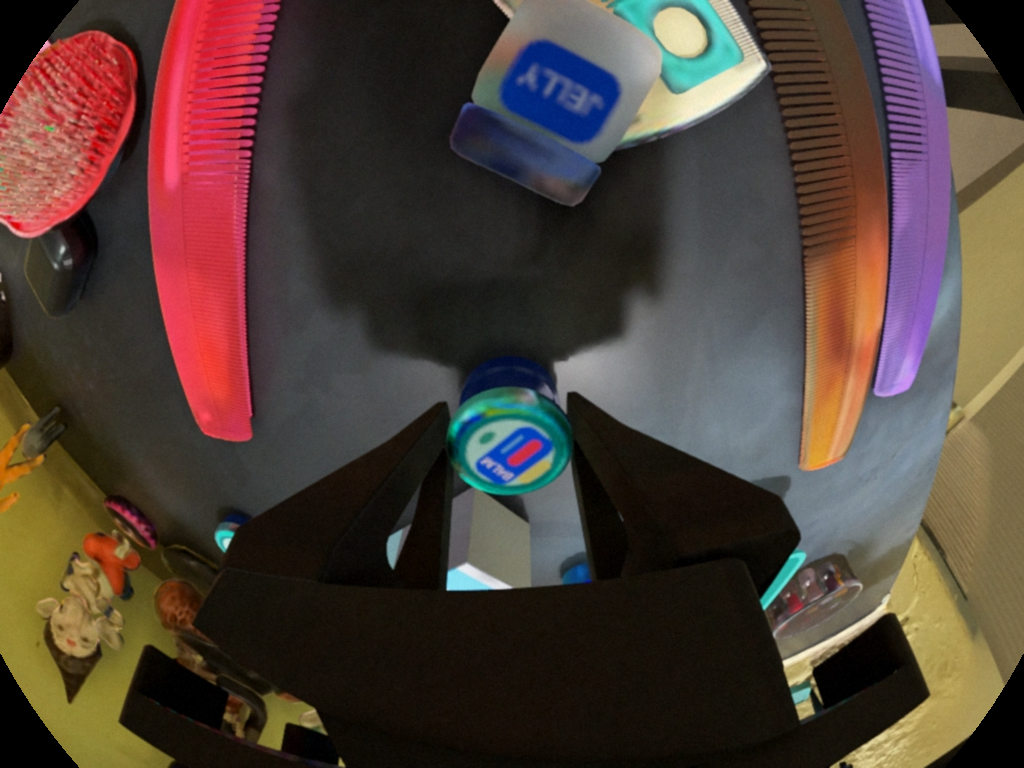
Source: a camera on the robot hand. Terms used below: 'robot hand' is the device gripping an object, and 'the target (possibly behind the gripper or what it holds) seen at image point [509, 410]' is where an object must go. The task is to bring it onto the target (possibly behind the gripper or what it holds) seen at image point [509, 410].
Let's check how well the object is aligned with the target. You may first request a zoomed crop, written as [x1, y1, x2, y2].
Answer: [340, 300, 590, 550]
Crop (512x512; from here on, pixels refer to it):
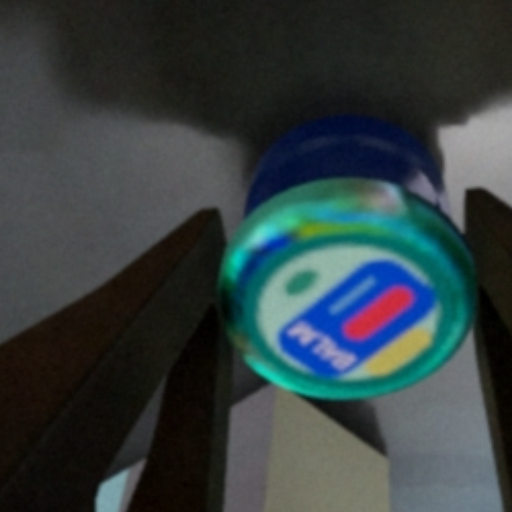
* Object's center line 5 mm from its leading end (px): x=348, y=308
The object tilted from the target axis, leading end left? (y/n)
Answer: Yes
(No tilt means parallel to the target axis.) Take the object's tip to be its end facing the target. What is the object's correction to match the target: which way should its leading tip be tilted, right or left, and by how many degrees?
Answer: Right, 2 degrees
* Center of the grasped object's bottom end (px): x=347, y=285
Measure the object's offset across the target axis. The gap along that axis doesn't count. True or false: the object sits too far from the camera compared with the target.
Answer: False
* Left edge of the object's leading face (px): x=221, y=283
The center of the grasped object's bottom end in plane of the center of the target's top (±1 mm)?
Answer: No
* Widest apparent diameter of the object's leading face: 253 px
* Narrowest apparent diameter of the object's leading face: 195 px
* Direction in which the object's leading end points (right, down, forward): [-0.02, -0.53, 0.85]
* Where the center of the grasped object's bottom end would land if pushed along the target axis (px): x=349, y=205
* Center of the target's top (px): x=347, y=225
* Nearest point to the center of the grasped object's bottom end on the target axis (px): x=345, y=307
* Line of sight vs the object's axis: 40°
